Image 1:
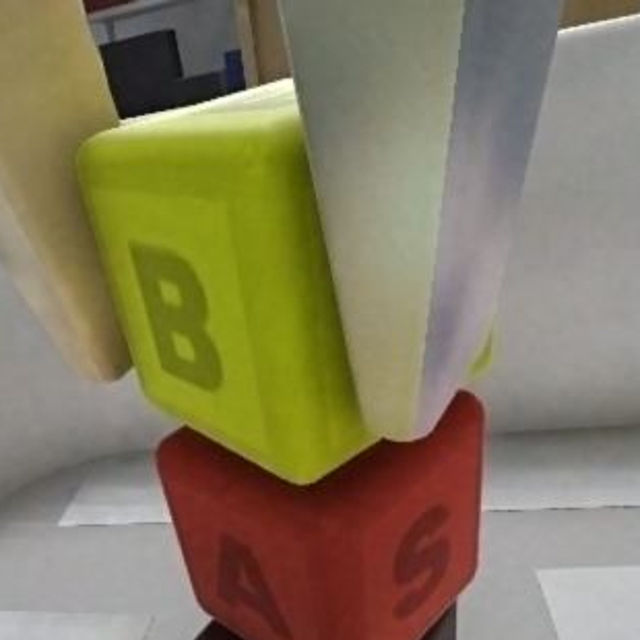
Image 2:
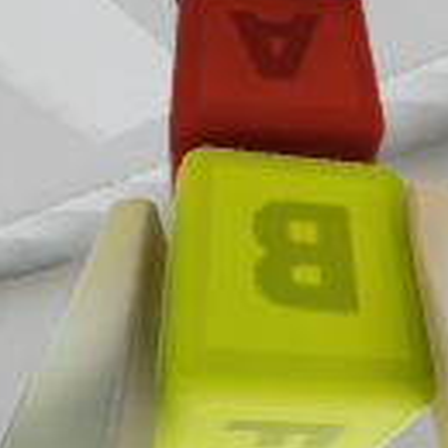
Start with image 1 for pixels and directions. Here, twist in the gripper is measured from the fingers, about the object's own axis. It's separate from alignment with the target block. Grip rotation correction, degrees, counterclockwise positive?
+15.7°

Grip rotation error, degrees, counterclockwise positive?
-15.7°

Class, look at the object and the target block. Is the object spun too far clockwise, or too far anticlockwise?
clockwise

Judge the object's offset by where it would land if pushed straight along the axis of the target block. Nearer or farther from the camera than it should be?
farther
